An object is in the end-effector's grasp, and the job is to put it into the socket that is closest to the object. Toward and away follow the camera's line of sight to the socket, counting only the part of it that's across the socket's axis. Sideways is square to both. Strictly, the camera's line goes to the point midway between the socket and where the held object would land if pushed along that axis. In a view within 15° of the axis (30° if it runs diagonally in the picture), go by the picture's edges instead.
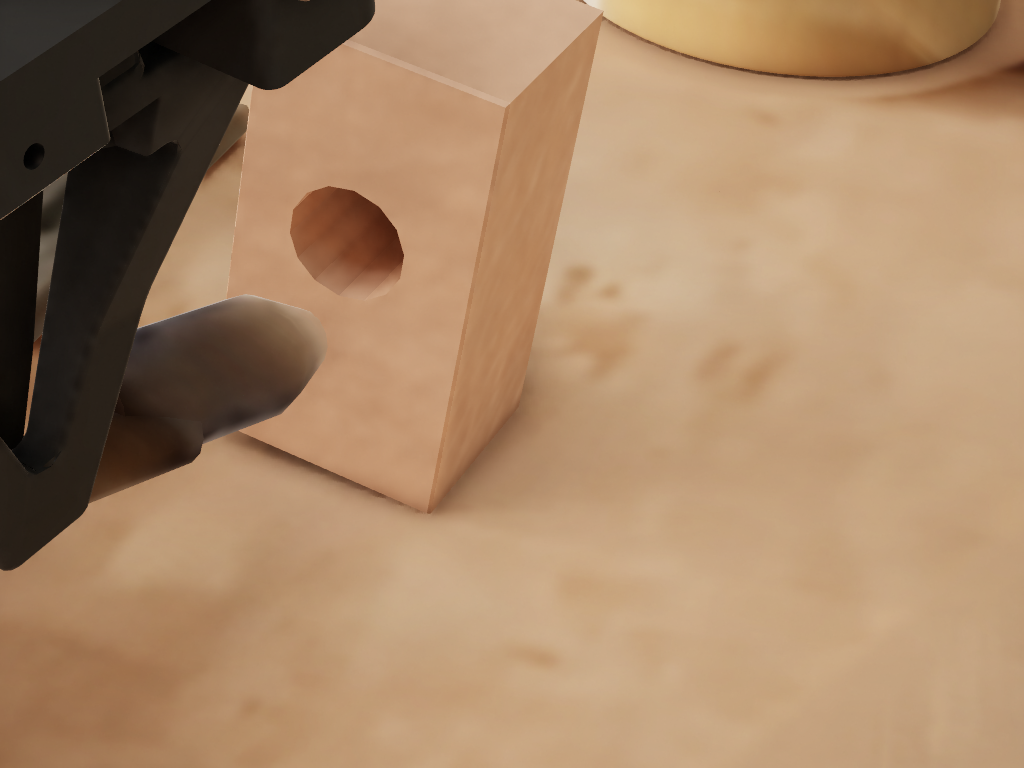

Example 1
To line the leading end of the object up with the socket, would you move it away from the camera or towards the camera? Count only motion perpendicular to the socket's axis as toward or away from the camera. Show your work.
Leading end at [304, 338], socket at [346, 244]
Gap along the axis ≈ 30.1 mm
Pushed straight in, it lands at [398, 243]
Its miss has a component of 37.0 px towards the camera
Scale that way ≈ 4.98 px/mm
Offset = 37.0 / 4.98 = 7.4 mm
So: Away

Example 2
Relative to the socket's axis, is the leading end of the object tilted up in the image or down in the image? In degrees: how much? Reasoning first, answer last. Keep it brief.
Leading end at [304, 338]
50 mm back along its center line: [50, 432]
If it were straight, that would be at [118, 525]
The difference has a component of 113.9 px up in the image
At about 7.79 px/mm, that's 113.9 / 7.79 = 14.6 mm
Its back end leans asin(14.6 / 50) = 17° that way, so its leading end points down in the image
So: 17° down
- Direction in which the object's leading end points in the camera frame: [0.59, -0.26, 0.76]
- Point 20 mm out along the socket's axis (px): [283, 305]
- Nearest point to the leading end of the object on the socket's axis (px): [250, 337]
